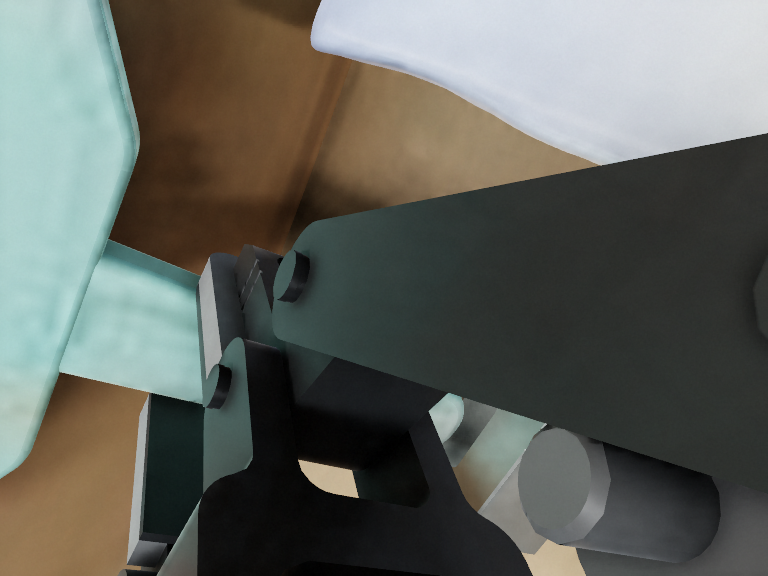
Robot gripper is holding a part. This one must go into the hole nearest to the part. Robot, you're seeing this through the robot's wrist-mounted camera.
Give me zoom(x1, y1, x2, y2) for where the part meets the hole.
zoom(380, 340, 540, 500)
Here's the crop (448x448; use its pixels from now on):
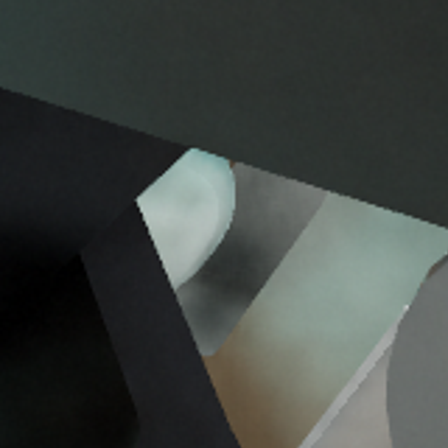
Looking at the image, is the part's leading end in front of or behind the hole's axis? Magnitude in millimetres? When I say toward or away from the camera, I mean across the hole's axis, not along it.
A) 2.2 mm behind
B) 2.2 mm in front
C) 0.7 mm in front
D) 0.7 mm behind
A
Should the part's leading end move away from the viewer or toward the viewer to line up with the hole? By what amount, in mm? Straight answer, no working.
2.2 mm toward
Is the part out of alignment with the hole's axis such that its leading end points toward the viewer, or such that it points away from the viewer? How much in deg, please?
2° away
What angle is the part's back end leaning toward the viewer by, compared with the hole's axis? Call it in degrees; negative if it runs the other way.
2
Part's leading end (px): [202, 219]
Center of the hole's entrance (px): [245, 228]
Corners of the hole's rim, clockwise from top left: [285, 89], [338, 181], [204, 369], [163, 269]
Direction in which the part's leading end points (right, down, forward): [0.84, 0.33, 0.43]
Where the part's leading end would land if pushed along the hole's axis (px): [229, 227]
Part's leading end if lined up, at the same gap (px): [217, 221]
